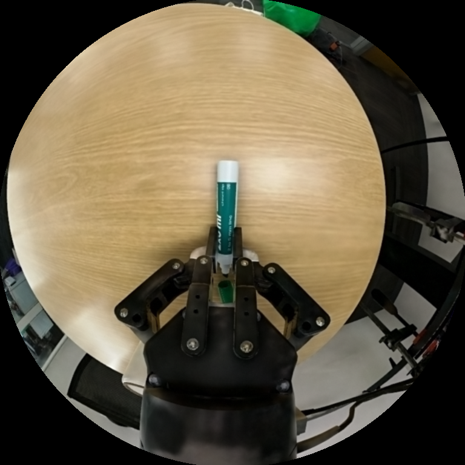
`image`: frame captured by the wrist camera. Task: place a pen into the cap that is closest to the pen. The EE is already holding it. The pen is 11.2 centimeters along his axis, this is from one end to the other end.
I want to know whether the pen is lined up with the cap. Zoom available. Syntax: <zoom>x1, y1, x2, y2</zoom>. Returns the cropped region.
<zoom>180, 220, 280, 320</zoom>
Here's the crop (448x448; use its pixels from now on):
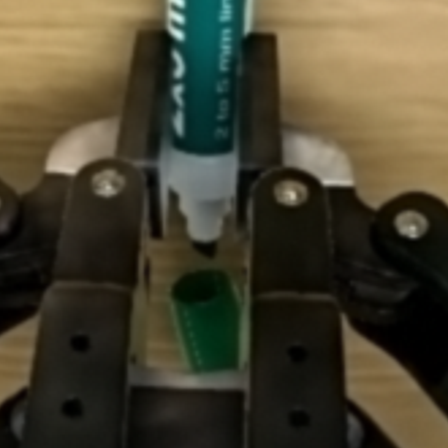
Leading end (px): (208, 255)
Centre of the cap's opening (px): (200, 286)
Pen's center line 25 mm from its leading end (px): (210, 160)
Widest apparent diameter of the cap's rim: 57 px
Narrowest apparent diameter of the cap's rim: 32 px
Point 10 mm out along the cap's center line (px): (189, 252)
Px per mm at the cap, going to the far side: 2.3
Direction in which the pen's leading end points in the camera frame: [-0.04, 0.95, 0.32]
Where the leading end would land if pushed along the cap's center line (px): (216, 282)
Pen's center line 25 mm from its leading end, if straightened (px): (181, 162)
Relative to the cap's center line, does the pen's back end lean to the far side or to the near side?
Near side
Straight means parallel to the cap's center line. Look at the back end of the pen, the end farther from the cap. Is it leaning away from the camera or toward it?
Toward it
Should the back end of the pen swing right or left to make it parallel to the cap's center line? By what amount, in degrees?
14° left
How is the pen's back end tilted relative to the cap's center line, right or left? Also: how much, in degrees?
14° right
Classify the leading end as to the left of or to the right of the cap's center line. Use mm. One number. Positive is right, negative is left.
+4
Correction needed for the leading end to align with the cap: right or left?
Left
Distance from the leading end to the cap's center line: 4 mm
